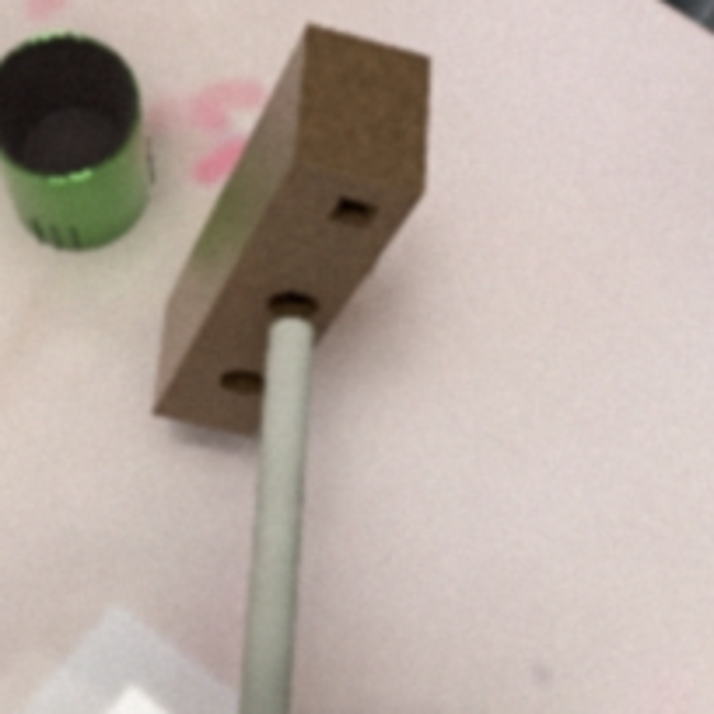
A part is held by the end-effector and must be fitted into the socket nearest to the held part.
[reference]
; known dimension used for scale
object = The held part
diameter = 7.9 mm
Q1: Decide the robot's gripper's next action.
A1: Tilt the part's rear end 5° further from the camera, pivoting on its leading end. Move the part 2.9 mm further from the camera. Then guide it straight in.
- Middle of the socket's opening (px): [293, 306]
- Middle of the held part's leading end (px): [291, 330]
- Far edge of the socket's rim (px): [291, 320]
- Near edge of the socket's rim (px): [294, 291]
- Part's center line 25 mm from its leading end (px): [283, 447]
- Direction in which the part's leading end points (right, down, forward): [0.09, -0.83, 0.54]

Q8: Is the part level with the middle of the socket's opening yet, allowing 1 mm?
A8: No
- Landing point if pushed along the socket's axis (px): [294, 297]
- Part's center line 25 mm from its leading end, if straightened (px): [280, 453]
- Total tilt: 5°
